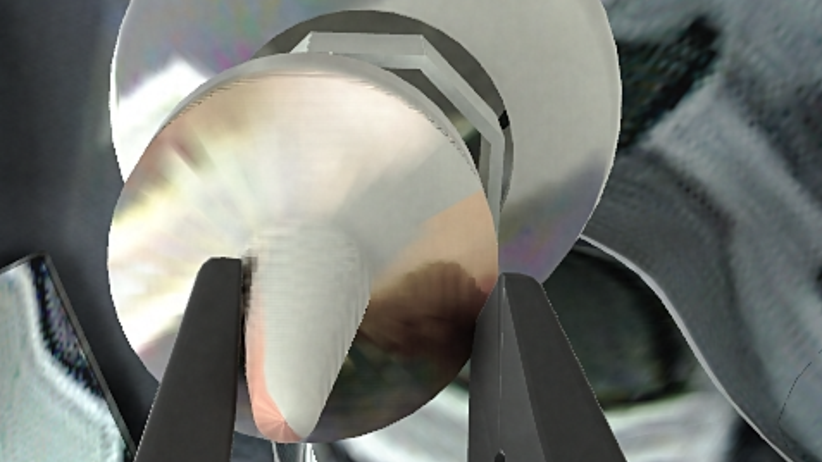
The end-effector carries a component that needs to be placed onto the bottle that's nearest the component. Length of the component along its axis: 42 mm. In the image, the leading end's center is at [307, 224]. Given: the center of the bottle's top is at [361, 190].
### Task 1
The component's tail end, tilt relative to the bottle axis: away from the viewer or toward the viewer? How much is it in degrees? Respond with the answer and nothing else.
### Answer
Toward, 1.2°

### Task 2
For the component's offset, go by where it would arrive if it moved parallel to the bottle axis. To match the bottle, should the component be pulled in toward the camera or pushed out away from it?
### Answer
Pulled in

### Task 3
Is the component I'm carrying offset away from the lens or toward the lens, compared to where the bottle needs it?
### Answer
It's offset away from the lens.

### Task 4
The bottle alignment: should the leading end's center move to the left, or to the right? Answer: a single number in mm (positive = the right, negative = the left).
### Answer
+5

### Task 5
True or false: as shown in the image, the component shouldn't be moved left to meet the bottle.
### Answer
True
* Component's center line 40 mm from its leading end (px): [286, 409]
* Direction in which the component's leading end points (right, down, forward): [0.02, -0.29, 0.96]
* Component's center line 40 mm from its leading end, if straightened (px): [282, 419]
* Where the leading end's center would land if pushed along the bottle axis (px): [308, 217]
